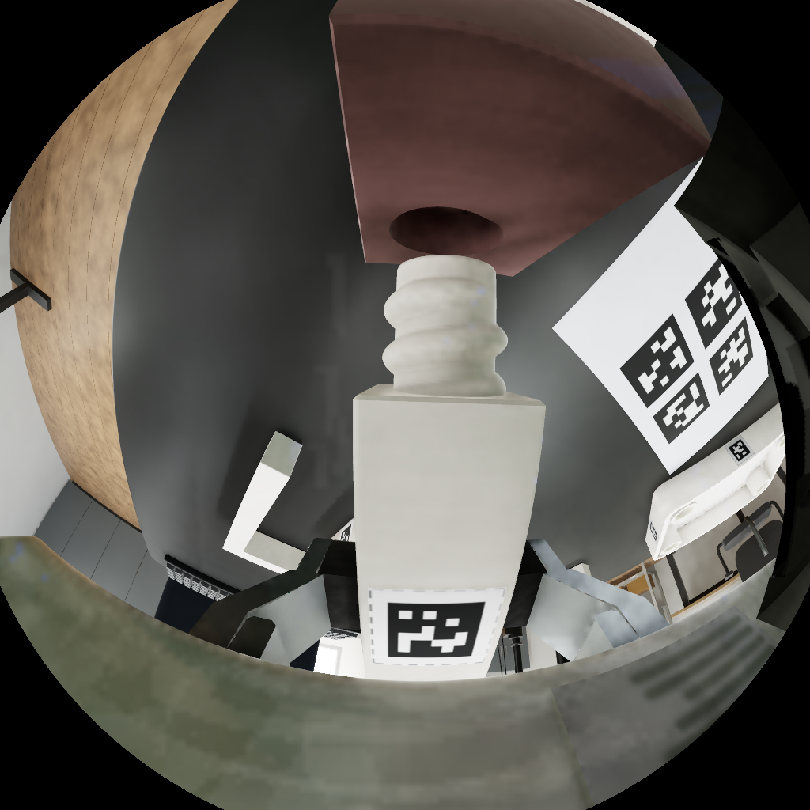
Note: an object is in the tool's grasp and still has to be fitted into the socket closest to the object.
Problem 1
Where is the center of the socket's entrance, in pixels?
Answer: (448, 234)
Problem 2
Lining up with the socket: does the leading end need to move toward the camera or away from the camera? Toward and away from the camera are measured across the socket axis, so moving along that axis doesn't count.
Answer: Away
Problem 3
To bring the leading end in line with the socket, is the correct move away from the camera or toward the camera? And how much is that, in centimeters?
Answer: Away, 0.27 cm
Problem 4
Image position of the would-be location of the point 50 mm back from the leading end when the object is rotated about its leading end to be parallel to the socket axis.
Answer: (434, 505)
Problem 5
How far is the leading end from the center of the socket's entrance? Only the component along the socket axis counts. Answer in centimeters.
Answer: 1.01 cm
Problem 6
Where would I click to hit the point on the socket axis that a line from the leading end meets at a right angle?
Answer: (447, 274)
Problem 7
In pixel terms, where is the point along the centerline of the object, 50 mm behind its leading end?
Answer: (437, 503)
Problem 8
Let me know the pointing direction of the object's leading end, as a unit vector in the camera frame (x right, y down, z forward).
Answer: [0.03, -0.99, -0.13]
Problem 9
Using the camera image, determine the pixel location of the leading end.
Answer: (446, 270)
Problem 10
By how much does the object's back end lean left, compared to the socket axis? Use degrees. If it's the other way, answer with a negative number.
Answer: -0.6
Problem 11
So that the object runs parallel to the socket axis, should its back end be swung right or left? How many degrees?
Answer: Left, 0.6 degrees
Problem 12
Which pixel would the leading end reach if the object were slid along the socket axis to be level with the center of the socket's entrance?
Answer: (447, 228)
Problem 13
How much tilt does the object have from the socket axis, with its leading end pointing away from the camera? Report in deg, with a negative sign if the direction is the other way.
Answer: -1.1
